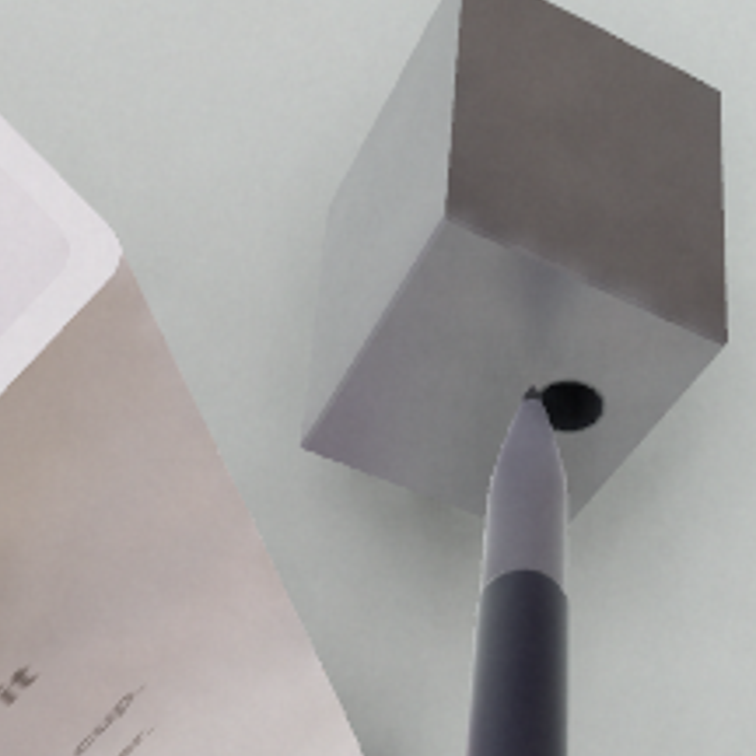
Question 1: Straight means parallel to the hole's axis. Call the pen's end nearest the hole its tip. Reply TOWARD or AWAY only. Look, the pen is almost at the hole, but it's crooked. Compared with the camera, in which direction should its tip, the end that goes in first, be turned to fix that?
TOWARD
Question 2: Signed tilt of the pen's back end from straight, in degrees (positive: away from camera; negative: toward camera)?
-17.5°
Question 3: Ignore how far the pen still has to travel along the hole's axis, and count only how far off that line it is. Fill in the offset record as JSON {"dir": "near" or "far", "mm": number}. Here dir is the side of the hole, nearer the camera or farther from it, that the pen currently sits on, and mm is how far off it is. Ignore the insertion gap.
{"dir": "near", "mm": 5.6}
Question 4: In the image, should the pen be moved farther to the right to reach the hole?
Yes
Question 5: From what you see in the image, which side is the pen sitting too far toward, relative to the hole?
The left
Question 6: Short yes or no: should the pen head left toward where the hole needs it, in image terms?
No
